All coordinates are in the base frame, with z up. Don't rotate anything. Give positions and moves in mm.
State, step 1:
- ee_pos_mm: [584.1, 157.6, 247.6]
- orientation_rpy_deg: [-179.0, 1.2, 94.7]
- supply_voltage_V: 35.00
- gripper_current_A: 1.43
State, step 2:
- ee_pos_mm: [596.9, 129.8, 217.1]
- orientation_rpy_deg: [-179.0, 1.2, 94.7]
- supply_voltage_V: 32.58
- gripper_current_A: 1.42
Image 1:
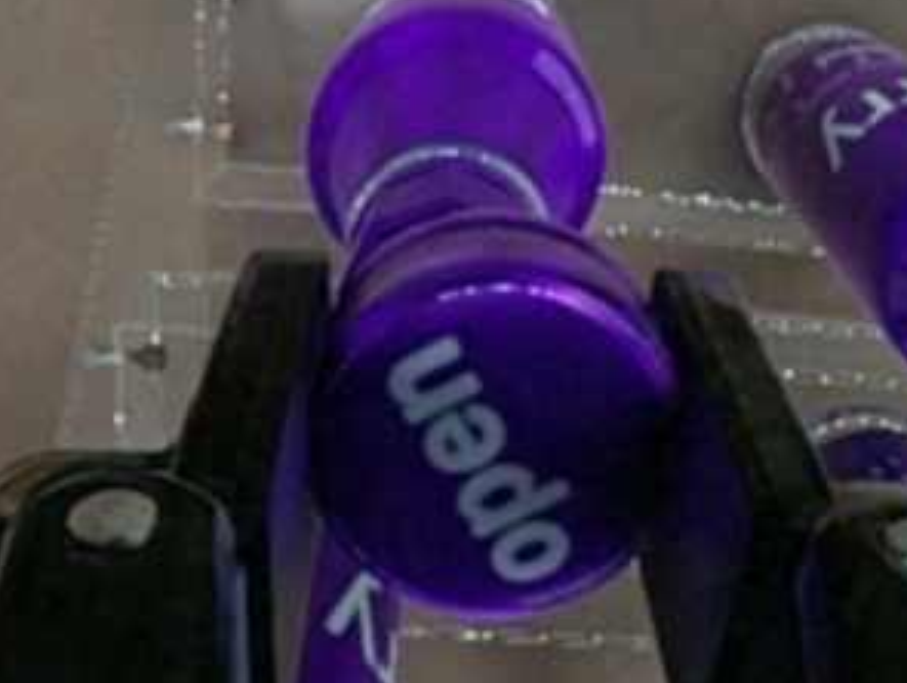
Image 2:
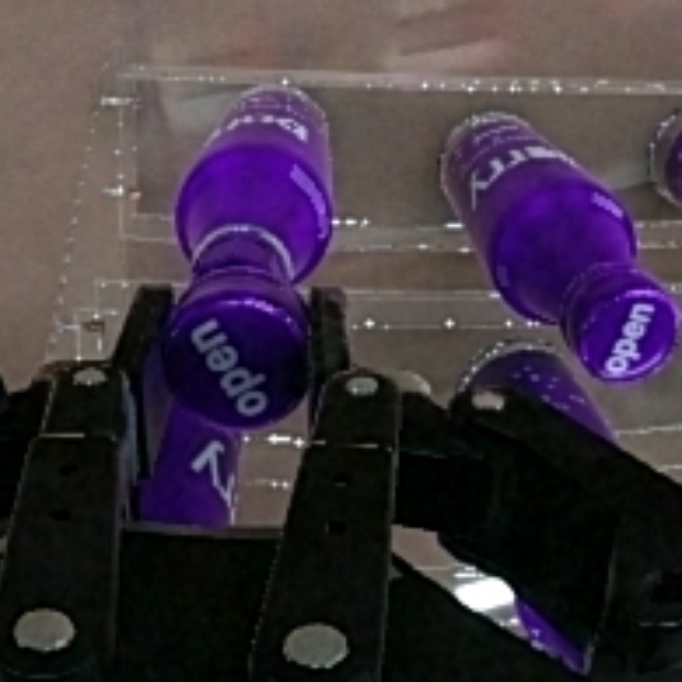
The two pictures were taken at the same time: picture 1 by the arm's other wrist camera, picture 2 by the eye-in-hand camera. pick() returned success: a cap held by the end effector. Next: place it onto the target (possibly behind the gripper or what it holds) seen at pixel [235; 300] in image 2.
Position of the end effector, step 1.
[584.1, 157.6, 247.6]
